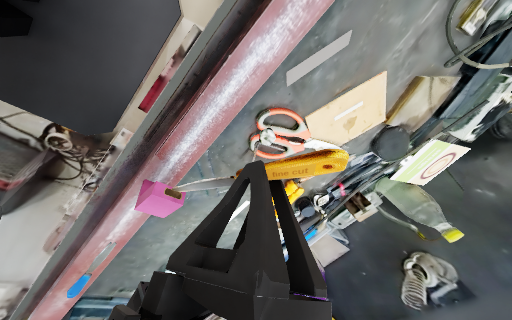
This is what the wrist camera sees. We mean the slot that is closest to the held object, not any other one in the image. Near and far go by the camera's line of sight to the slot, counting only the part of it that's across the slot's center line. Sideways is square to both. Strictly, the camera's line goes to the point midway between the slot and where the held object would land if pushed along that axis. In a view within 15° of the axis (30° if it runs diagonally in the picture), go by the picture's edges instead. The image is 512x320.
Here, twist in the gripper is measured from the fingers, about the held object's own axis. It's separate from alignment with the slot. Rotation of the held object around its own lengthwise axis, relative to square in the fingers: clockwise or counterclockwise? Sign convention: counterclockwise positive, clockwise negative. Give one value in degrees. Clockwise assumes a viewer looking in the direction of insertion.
-1

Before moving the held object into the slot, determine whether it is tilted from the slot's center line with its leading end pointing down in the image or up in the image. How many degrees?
up, 14°

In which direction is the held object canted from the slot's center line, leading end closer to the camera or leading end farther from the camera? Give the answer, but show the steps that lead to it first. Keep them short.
Leading end at (173, 190)
50 mm back along its center line: (198, 186)
If it were straight, that would be at (197, 171)
The difference has a component of 6.8 px closer to the camera
At about 0.77 px/mm, that's 6.8 / 0.77 = 8.8 mm
Its rear end leans asin(8.8 / 50) = 10° that way, so its leading end points farther from the camera
Final answer: farther

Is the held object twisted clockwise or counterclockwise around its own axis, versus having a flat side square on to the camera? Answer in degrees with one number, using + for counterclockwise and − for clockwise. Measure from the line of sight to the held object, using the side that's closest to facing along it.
-33

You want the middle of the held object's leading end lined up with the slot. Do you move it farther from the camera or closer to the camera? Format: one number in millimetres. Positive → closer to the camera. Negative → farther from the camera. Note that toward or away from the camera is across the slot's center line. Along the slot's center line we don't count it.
1.8

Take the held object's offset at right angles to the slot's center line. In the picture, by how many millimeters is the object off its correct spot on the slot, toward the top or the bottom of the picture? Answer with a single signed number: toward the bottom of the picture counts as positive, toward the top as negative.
-3.1 mm

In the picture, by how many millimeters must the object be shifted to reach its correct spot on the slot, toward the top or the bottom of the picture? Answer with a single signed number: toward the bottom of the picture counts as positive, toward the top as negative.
+3.1 mm
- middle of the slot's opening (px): (173, 193)
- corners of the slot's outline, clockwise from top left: (166, 187), (181, 193), (180, 199), (164, 193)
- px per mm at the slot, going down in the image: 0.9
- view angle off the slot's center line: 34°
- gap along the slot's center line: 2.6 mm
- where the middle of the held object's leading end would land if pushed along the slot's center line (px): (172, 190)
